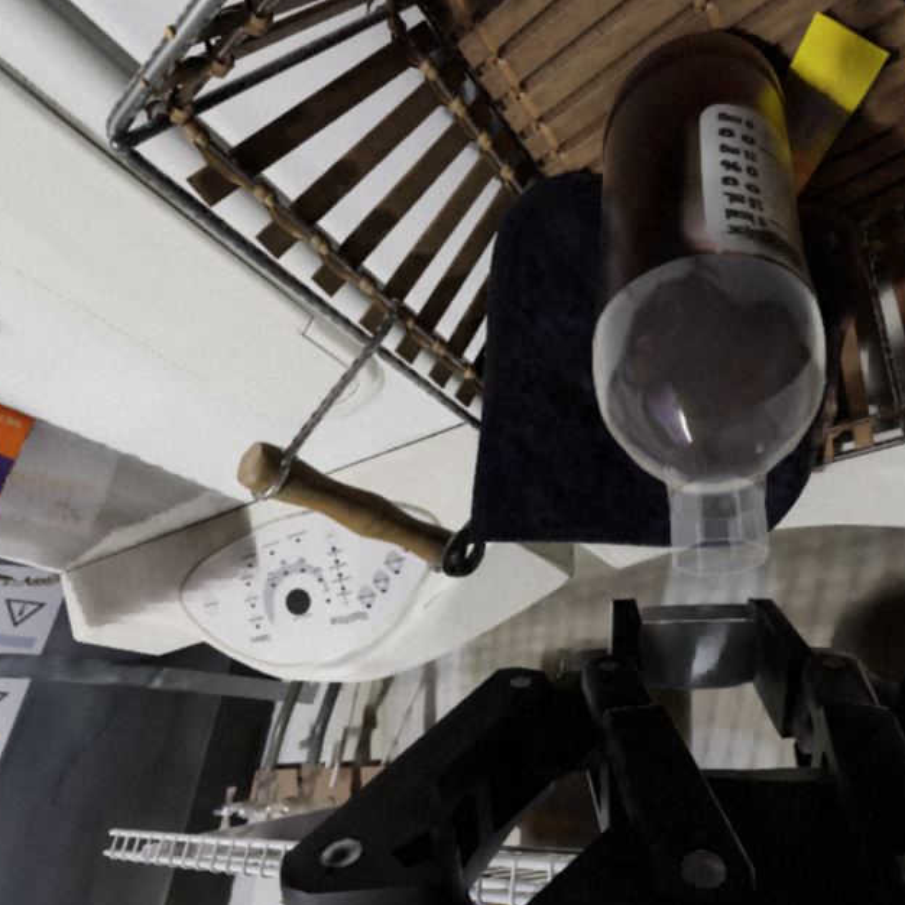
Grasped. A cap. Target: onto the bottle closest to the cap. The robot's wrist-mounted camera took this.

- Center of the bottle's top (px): (719, 558)
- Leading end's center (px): (697, 605)
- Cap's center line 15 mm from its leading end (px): (699, 661)
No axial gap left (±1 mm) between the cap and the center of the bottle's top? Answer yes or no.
No
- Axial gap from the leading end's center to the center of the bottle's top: 0.0107 m
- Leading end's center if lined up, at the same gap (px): (722, 596)
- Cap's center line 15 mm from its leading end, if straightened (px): (699, 660)
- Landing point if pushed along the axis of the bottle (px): (695, 569)
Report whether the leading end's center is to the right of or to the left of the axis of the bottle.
Left
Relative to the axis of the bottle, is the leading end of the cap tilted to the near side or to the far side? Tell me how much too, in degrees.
Near side, 17.6°
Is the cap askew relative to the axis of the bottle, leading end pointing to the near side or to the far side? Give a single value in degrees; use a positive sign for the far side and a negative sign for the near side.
-17.6
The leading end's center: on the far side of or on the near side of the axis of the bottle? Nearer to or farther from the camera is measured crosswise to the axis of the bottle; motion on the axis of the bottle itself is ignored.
Far side
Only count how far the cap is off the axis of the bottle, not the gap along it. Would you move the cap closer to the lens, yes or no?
Yes
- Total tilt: 17.6°
